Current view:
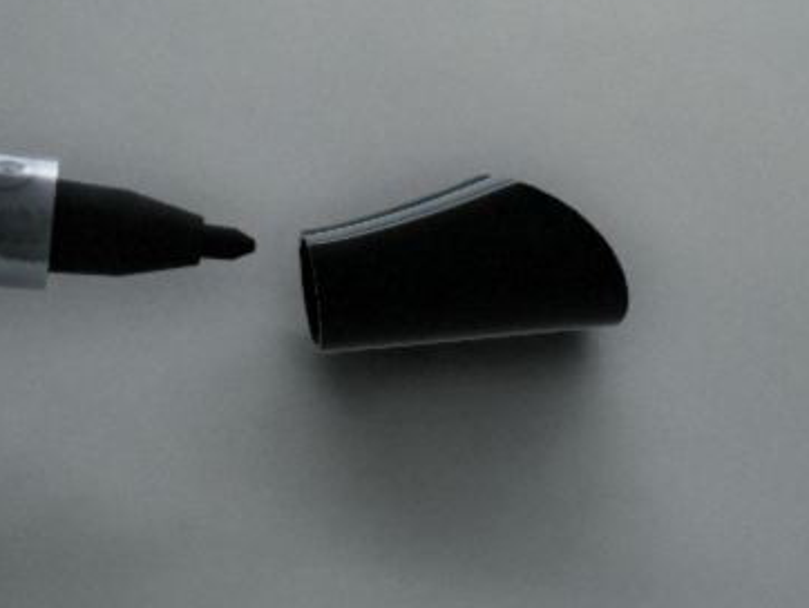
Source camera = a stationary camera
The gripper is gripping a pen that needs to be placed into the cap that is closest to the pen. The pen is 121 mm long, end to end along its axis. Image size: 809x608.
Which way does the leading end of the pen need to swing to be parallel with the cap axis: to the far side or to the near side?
Near side
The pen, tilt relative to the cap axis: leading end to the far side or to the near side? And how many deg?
Far side, 7 deg
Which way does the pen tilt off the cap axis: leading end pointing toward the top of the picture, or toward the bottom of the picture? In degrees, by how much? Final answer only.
Down, 13 deg
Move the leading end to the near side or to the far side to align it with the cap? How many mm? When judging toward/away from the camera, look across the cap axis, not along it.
Can't tell exactly from this view: somewhere between 4.0 mm to the near side and 7.0 mm to the far side. I'd look again from closer, or from another side.
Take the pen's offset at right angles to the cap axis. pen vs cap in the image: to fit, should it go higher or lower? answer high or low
low
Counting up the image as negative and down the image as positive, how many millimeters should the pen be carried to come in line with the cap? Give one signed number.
+6.4 mm
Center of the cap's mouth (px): [309, 291]
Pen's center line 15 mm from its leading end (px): [130, 233]
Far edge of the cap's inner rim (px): [303, 291]
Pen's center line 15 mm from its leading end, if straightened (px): [130, 262]
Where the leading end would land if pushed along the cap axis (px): [306, 239]
